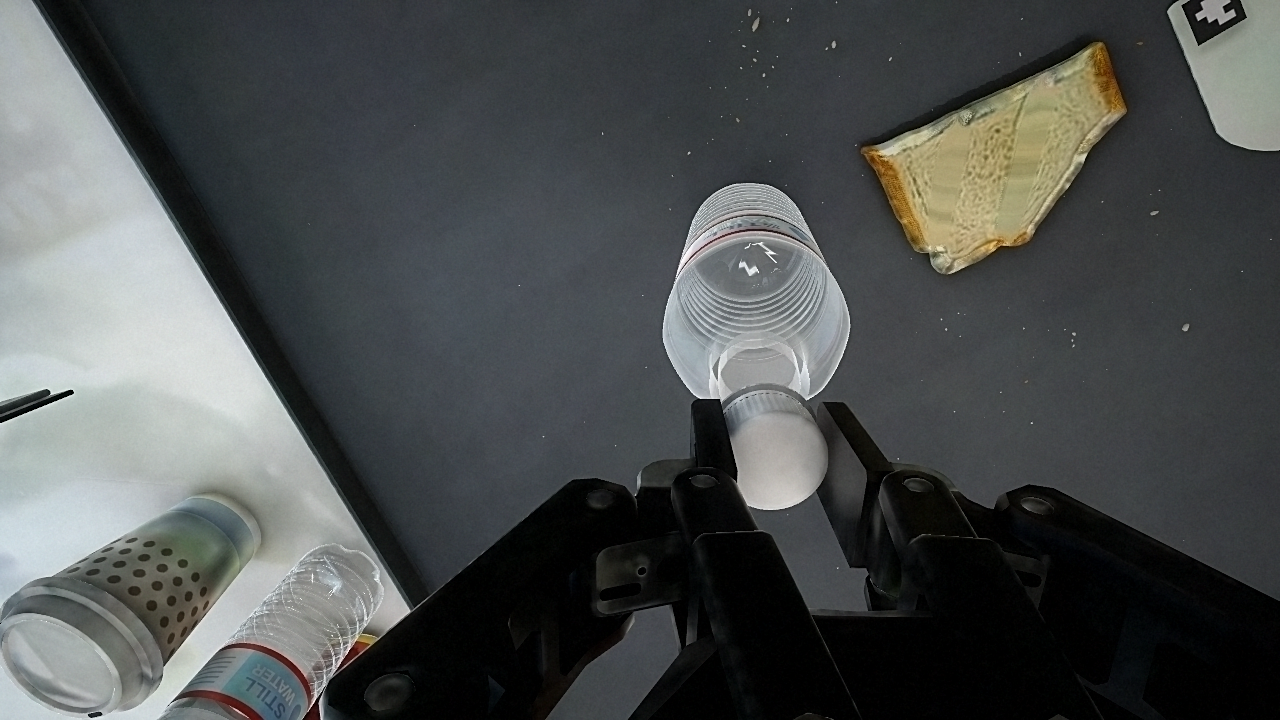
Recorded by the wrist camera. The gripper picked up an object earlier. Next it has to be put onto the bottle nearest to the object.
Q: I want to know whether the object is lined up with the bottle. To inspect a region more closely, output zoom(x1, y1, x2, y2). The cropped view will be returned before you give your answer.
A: zoom(660, 300, 860, 500)
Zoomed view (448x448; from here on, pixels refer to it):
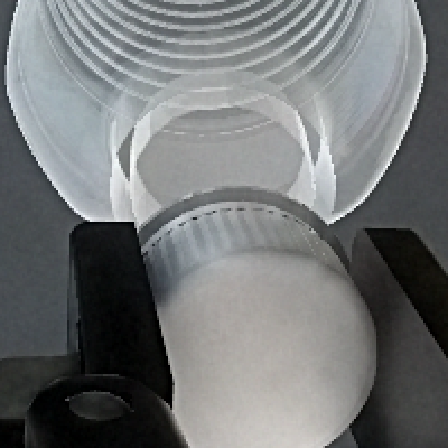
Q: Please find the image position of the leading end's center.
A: (229, 298)
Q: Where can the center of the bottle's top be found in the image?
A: (222, 191)
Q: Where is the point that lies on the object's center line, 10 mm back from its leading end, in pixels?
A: (244, 337)
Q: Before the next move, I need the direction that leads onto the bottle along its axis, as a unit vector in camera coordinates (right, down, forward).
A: [0.12, -0.37, 0.92]
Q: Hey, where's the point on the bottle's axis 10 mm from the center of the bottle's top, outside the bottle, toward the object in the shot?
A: (224, 226)
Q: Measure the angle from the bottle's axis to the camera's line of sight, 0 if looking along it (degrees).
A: 24
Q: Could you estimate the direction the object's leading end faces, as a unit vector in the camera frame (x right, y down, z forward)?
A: [0.00, -0.31, 0.95]
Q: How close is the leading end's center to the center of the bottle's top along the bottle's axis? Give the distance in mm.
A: 17.4 mm
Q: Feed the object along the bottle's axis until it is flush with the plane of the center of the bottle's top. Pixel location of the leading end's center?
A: (223, 231)
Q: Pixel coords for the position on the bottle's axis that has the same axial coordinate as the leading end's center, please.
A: (227, 254)
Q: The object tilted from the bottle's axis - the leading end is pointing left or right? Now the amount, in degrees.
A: 7° left
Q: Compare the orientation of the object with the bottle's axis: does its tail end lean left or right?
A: right
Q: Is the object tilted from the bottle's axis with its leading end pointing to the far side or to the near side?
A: far side
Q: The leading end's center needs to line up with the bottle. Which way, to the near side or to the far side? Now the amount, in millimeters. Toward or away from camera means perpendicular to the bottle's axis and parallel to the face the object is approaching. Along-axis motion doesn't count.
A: 5.4 mm to the near side
